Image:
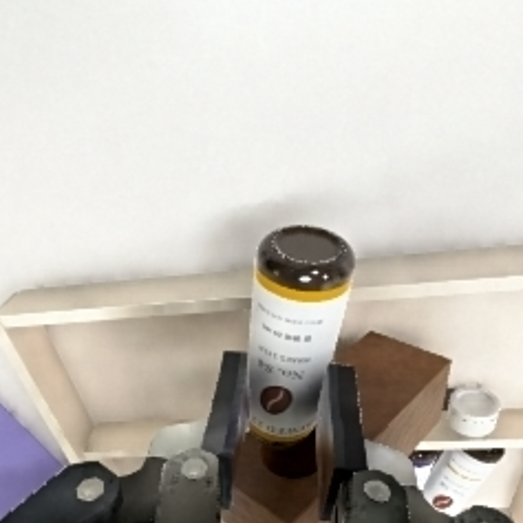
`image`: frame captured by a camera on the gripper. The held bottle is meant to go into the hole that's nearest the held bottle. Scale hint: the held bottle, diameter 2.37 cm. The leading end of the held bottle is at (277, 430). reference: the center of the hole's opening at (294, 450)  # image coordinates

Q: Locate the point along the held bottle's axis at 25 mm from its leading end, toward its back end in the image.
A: (285, 379)
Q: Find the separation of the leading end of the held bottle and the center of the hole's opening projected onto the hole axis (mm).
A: 9
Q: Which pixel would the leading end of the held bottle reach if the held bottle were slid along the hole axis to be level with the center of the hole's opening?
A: (279, 448)
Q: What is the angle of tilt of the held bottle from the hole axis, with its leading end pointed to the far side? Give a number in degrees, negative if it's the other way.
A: 7
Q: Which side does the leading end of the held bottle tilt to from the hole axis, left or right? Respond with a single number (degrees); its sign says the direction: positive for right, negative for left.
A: -10
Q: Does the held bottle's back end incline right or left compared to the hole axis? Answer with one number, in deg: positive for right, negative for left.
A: 10
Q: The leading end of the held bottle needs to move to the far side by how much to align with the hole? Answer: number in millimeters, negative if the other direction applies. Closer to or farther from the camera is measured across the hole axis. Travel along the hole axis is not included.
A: -2
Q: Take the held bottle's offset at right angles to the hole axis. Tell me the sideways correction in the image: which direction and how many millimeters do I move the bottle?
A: Right, 5 mm
